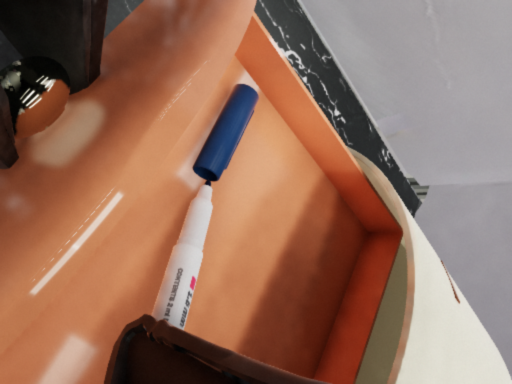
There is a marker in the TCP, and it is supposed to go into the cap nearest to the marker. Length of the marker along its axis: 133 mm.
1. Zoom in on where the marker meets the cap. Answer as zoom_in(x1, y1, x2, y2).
zoom_in(140, 150, 240, 250)
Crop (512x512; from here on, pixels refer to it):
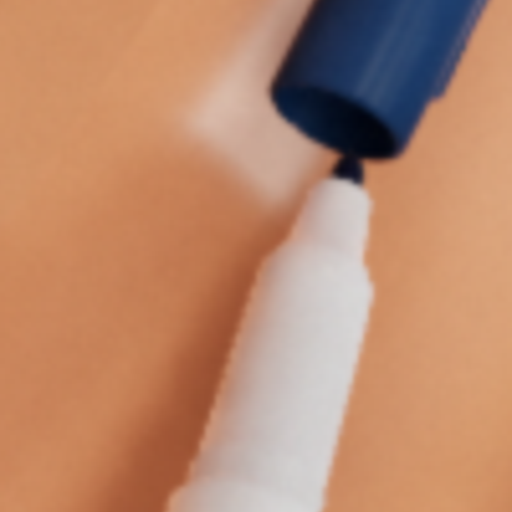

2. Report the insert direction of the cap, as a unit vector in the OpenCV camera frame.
[0.37, -0.84, 0.41]

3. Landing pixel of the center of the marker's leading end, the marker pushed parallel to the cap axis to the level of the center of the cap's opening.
[367, 126]

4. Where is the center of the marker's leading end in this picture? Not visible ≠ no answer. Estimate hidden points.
[352, 156]

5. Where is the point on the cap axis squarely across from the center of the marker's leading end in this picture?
[320, 151]

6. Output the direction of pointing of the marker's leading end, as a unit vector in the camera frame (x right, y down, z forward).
[0.13, -0.72, 0.68]

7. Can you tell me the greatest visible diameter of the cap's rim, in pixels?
134 px

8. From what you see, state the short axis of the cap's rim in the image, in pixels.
53 px

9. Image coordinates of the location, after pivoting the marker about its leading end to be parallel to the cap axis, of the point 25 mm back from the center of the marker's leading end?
[200, 461]

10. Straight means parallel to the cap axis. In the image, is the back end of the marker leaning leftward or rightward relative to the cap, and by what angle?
Rightward, 7°

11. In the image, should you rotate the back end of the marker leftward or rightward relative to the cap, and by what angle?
Leftward, 7°

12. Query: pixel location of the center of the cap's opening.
[335, 122]

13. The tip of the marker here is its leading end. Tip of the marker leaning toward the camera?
No

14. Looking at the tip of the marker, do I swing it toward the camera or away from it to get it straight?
Toward

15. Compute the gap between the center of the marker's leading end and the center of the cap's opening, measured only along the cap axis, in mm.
3 mm

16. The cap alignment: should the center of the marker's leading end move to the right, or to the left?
Left

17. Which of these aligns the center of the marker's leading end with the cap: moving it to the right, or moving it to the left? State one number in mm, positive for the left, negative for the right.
2
